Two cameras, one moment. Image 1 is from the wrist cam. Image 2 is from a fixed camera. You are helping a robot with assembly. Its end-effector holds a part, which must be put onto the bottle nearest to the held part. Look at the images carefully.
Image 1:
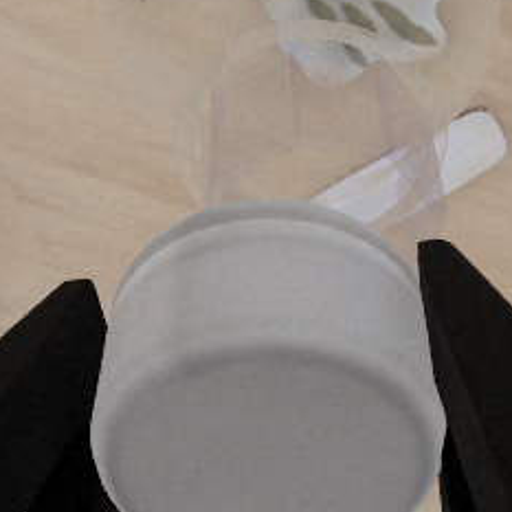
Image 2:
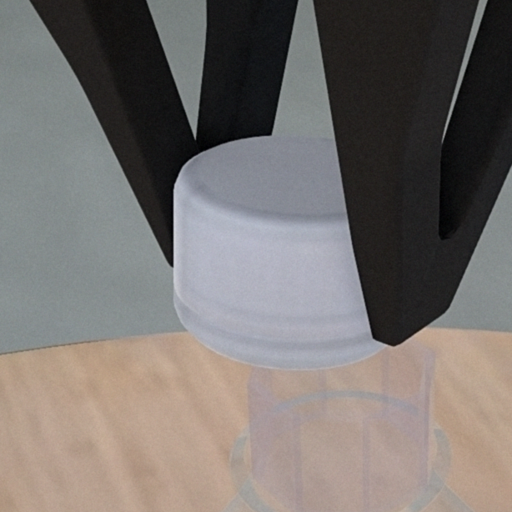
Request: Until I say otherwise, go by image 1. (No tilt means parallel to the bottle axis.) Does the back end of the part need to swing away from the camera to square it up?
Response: Yes

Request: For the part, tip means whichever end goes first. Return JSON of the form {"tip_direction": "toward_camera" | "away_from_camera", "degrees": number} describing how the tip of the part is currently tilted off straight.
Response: {"tip_direction": "away_from_camera", "degrees": 7}

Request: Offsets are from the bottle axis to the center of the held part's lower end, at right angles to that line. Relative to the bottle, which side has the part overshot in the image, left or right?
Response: Left

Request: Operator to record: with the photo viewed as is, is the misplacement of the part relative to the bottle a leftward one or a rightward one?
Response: Leftward

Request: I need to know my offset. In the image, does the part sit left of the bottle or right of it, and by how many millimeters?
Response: Left of it, 5.8 mm

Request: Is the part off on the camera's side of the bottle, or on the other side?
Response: the other side

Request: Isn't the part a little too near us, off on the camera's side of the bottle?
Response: No
